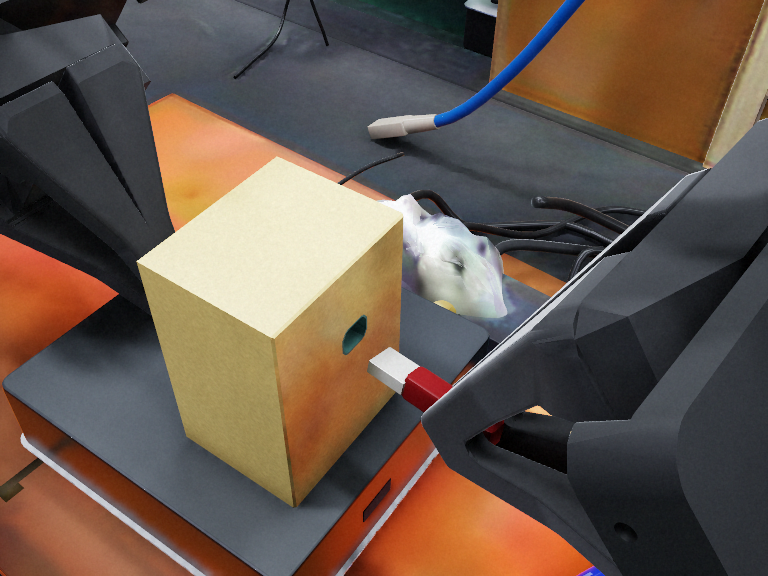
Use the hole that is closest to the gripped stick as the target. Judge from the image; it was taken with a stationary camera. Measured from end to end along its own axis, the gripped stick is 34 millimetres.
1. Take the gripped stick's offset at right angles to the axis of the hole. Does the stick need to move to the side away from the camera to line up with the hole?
No
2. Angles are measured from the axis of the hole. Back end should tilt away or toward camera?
away
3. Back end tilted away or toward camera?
toward
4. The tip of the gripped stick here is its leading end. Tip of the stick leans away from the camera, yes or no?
Yes
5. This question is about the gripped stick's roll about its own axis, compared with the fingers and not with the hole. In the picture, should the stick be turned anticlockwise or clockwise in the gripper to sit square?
anticlockwise
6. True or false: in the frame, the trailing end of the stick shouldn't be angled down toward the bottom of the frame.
True
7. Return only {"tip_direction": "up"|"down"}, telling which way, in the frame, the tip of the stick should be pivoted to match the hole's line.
{"tip_direction": "down"}
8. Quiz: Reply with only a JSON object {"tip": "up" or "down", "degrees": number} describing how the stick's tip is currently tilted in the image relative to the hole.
{"tip": "up", "degrees": 5}
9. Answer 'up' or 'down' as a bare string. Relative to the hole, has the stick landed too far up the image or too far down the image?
down
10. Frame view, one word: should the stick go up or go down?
up
